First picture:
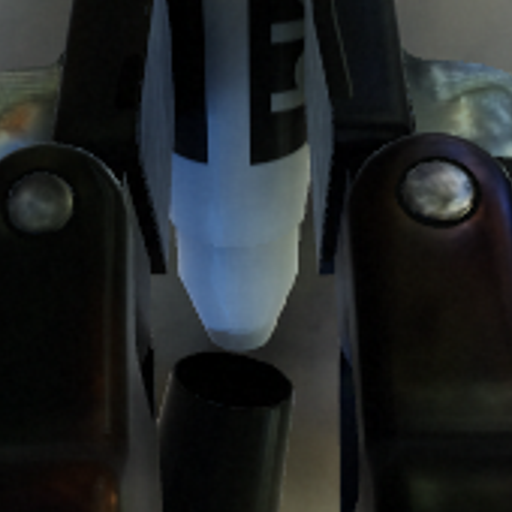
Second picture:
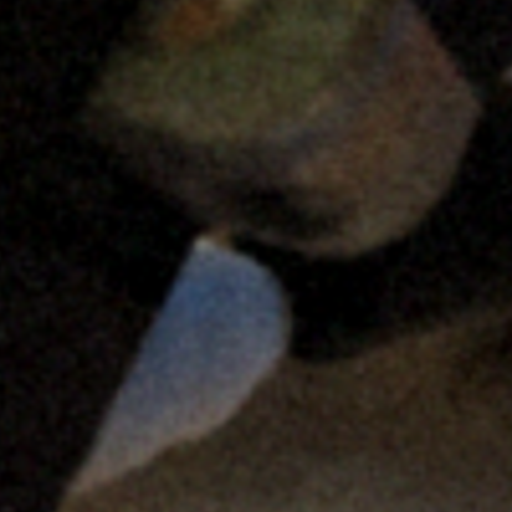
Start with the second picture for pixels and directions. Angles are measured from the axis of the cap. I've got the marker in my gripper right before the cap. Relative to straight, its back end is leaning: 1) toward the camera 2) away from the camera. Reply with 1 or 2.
1

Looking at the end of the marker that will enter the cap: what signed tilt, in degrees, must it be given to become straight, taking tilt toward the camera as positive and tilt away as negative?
18°

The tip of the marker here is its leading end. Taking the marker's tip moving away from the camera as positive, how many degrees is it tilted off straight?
18°

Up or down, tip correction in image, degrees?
Up 4°

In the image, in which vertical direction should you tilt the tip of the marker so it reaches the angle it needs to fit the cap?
Up

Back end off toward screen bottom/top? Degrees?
Toward screen top, 4°

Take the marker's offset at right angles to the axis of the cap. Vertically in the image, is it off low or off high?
Low

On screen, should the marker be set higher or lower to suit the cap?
higher

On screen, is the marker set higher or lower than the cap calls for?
lower

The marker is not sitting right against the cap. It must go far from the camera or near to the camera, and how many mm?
Near to the camera, by 2 mm.
